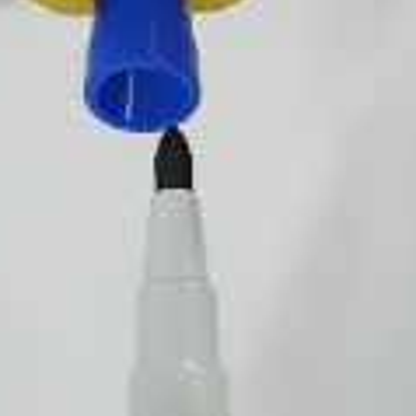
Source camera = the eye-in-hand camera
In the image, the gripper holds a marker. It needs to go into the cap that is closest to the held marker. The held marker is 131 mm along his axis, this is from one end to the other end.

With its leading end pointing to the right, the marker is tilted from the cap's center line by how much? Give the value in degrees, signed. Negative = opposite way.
0

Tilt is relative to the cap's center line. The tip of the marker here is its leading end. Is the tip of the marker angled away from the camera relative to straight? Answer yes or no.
no

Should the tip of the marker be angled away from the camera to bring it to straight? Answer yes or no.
yes

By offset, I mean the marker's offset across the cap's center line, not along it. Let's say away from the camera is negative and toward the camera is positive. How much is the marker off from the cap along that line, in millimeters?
-1.5 mm

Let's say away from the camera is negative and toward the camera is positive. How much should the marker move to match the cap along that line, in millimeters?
+1.5 mm
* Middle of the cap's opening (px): (142, 99)
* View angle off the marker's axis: 66°
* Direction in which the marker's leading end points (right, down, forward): [-0.02, -0.98, 0.19]
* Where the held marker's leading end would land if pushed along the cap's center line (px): (172, 107)
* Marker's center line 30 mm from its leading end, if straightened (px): (177, 368)
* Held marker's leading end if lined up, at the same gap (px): (142, 119)
